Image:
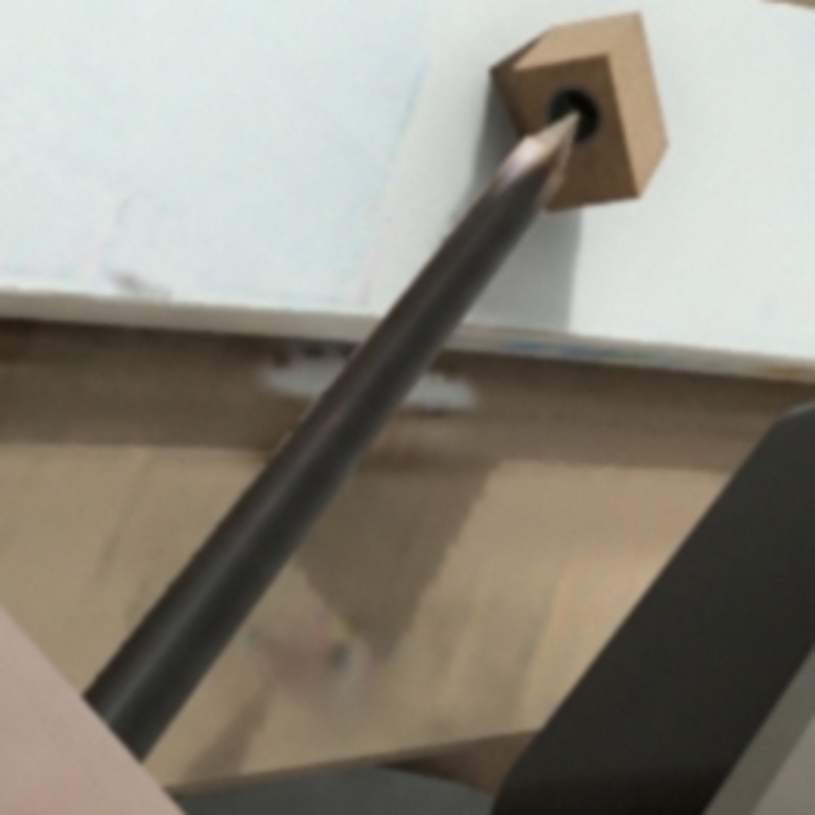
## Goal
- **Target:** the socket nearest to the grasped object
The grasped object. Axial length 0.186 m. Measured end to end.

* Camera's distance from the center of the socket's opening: 26.4 cm
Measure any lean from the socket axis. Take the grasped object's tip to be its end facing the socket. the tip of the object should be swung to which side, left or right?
left
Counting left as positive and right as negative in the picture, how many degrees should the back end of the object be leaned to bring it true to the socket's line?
-8°
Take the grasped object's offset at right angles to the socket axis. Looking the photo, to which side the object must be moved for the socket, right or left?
Left
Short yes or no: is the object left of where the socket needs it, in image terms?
No
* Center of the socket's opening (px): x=573, y=115
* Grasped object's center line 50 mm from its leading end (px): x=430, y=306
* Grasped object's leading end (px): x=575, y=116
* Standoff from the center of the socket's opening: 8.9 mm
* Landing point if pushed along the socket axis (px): x=588, y=99
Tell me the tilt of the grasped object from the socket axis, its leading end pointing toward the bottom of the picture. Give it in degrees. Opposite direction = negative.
-10
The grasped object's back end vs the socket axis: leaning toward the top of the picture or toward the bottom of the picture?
Down
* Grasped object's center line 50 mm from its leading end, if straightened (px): x=487, y=235
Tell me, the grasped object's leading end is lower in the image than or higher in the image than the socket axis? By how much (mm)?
Higher, 2.4 mm
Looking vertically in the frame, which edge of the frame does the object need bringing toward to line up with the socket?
The bottom edge
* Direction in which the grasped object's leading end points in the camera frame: [0.36, -0.42, 0.83]
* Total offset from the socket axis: 3.1 mm
